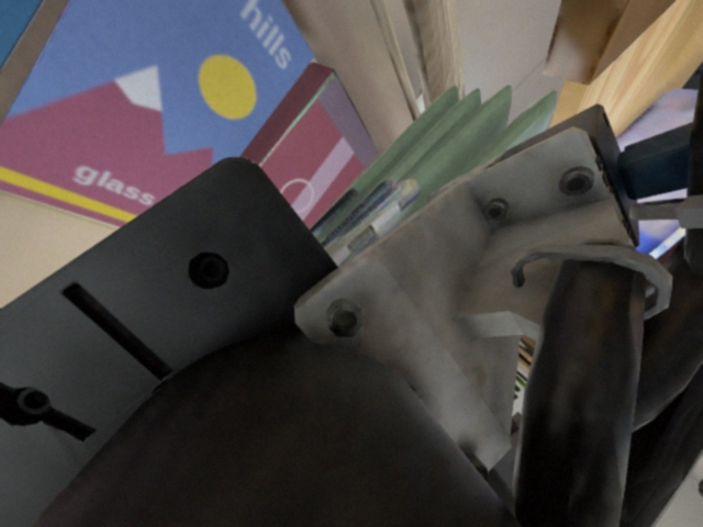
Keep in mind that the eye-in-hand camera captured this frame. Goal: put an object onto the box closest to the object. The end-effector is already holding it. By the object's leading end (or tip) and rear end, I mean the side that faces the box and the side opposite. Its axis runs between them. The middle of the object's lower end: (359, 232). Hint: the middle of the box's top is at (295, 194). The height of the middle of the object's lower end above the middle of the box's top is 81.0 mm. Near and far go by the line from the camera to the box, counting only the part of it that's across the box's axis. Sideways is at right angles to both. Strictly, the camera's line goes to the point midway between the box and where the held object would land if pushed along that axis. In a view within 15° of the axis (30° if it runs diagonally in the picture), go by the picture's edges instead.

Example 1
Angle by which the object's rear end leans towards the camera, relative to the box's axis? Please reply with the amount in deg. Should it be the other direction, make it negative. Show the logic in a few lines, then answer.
If it were straight, the object would be seen about 54° from end-on
It's seen about 59° from end-on
Its rear end leans 59 - 54 = 5° further from the camera, so its leading end points nearer to the camera
So: -5
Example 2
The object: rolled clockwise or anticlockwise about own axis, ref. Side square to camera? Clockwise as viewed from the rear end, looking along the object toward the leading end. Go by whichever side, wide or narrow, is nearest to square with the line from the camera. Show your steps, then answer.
Across its leading end, its midline runs from (273, 316) to (447, 144)
Square to the camera, that would run from (279, 317) to (447, 137)
So it's rolled about 4° clockwise
So: Clockwise
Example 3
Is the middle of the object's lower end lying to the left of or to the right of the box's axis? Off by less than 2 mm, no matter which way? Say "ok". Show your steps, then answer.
Leading end at (359, 232), box at (295, 194)
Gap along the axis ≈ 81.0 mm
Pushed straight on, it lands at (309, 184)
Its miss has a component of 17.1 px to the right
Scale that way ≈ 1.05 px/mm
Offset = 17.1 / 1.05 = 16.3 mm
So: Right
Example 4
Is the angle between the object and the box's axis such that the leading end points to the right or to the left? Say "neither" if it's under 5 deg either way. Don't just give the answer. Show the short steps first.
Leading end at (359, 232)
10 mm back along its center line: (367, 240)
If it were straight, that would be at (366, 239)
The difference has a component of 0.2 px to the right
At about 1.32 px/mm, that's 0.2 / 1.32 = 0.2 mm
Its rear end leans asin(0.2 / 10) = 1° that way, so its leading end points to the left
So: neither
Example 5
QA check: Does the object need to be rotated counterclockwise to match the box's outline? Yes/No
Yes
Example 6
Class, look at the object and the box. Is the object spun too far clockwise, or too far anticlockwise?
clockwise
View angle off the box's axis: 38 deg
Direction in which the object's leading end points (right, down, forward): [-0.61, -0.65, 0.46]
